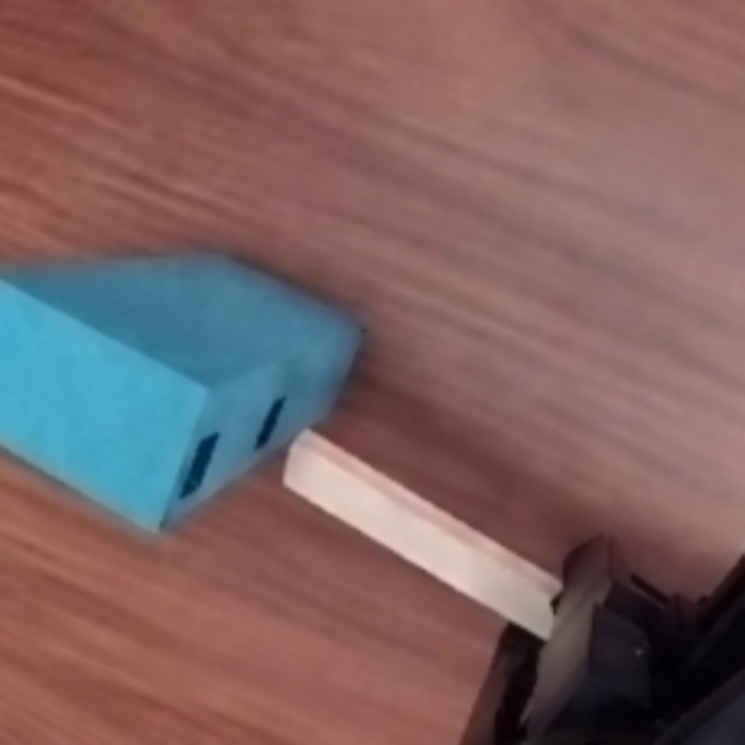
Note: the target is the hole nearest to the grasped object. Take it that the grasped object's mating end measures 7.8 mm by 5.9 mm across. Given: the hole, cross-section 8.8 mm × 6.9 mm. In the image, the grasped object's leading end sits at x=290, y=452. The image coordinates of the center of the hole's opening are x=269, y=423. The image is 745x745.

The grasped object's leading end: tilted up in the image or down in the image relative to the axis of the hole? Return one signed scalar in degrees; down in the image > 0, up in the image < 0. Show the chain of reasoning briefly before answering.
Leading end at x=290, y=452
30 mm back along its center line: x=462, y=555
If it were straight, that would be at x=469, y=543
The difference has a component of 14.8 px down in the image
At about 6.74 px/mm, that's 14.8 / 6.74 = 2.2 mm
Its rear end leans asin(2.2 / 30) = 4° that way, so its leading end points up in the image
Answer: -4
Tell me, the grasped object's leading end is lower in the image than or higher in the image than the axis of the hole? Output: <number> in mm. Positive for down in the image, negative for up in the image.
2.5
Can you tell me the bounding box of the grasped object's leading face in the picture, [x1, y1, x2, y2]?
[273, 426, 306, 479]
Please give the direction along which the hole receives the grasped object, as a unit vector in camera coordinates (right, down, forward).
[-0.89, -0.45, -0.04]
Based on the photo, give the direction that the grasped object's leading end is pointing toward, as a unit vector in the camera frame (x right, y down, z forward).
[-0.86, -0.51, -0.05]
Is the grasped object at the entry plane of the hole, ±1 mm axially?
no
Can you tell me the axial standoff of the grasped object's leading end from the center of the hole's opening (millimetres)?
6.0 mm
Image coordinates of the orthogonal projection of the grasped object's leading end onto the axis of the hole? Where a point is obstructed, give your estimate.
x=303, y=440
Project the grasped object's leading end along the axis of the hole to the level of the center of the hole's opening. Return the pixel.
x=255, y=434
